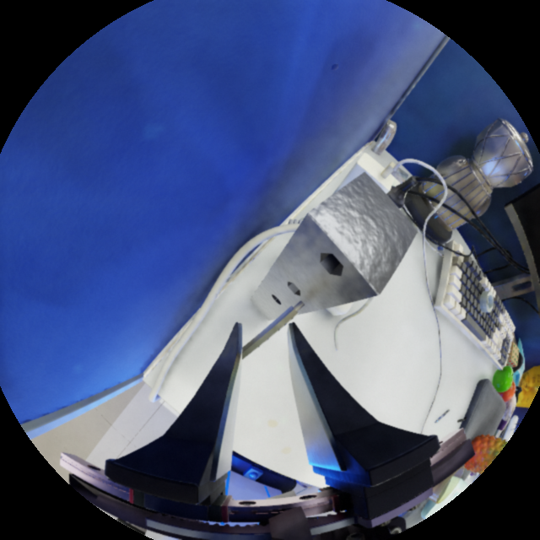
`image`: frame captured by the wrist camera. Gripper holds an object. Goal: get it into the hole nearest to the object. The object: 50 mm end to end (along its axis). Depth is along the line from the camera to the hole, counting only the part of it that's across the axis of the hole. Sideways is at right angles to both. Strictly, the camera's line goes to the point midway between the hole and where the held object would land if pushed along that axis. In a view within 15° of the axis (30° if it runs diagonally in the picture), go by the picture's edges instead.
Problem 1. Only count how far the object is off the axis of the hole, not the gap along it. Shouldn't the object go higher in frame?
Yes
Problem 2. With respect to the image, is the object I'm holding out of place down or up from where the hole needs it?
down
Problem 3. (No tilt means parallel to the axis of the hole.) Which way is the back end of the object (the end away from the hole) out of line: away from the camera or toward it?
Away from the camera
